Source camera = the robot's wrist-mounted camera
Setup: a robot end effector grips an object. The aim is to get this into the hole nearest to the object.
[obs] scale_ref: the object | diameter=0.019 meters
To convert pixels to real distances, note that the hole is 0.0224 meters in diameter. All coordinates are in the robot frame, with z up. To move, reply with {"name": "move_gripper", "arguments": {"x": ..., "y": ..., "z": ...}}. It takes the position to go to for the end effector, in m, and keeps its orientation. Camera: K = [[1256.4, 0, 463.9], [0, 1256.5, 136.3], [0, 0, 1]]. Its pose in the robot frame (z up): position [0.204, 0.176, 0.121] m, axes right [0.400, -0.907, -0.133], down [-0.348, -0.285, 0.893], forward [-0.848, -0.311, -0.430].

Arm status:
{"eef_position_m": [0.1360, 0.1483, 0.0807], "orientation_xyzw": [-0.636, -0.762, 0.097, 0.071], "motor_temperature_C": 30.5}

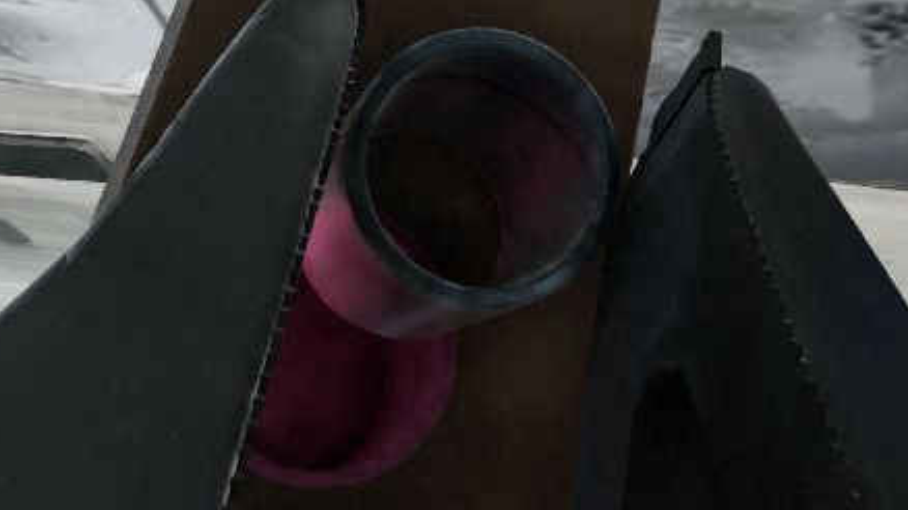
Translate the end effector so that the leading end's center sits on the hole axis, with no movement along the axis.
{"name": "move_gripper", "arguments": {"x": 0.1360, "y": 0.1528, "z": 0.0902}}

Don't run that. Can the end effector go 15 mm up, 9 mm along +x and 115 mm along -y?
{"name": "move_gripper", "arguments": {"x": 0.1450, "y": 0.0333, "z": 0.0957}}
